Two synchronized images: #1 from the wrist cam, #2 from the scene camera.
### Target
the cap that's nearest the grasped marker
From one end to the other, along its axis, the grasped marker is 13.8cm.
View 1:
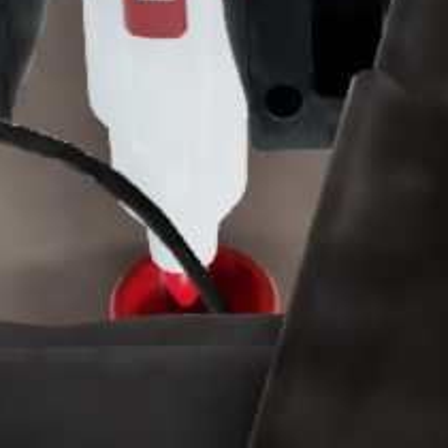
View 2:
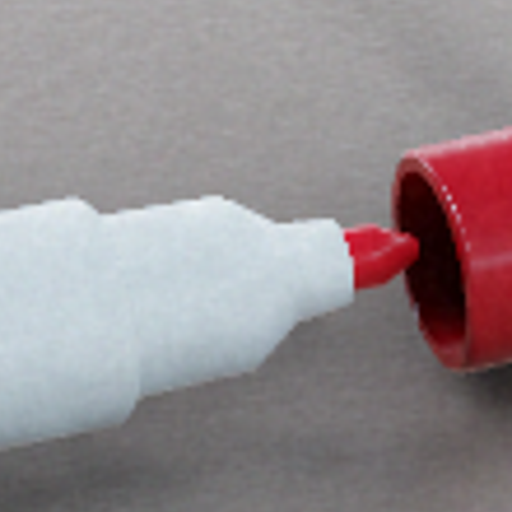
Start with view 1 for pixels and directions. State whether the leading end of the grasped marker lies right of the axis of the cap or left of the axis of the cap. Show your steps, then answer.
Leading end at (186, 300), cap at (194, 298)
Gap along the axis ≈ 1.4 mm
Pushed straight in, it lands at (186, 311)
Its miss has a component of 8.1 px left
Scale that way ≈ 10.07 px/mm
Offset = 8.1 / 10.07 = 0.8 mm
Final answer: left

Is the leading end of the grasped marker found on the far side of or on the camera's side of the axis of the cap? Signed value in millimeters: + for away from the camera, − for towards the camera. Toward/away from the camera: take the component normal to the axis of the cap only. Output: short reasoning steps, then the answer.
View 1: leading end at (186, 300), cap at (194, 298)
View 2: leading end at (415, 247), cap at (431, 263)
Let g be the gap along the axis, d the offset away from view 1's camera, and s the offset to the right in view 1
s ≈ -0.8 mm
In view 1 it looks -0.1 mm out along the axis: 0.76 g + 0.64 d = -0.1
In view 2 it looks -1.4 mm across the axis (down is positive): 0.92 d - 0.38 s = -1.4
Solving: g = 1.4 mm, d = -1.9 mm
Final answer: -1.9

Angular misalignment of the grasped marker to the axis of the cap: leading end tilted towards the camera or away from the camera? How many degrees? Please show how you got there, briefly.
Leading end at (186, 300)
20 mm back along its center line: (177, 128)
If it were straight, that would be at (179, 124)
The difference has a component of 3.7 px towards the camera
At about 6.55 px/mm, that's 3.7 / 6.55 = 0.6 mm
Its rear end leans asin(0.6 / 20) = 2° that way, so its leading end points away from the camera
Final answer: 2° away
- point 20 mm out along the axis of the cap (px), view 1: (187, 124)
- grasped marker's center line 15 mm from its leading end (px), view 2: (220, 286)
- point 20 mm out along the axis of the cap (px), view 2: (172, 322)
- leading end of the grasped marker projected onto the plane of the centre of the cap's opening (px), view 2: (432, 243)

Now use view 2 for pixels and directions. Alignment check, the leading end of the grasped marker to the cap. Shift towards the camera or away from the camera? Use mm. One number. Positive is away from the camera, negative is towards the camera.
1.4

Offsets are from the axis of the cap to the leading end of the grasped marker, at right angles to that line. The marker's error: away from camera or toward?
Toward the camera.
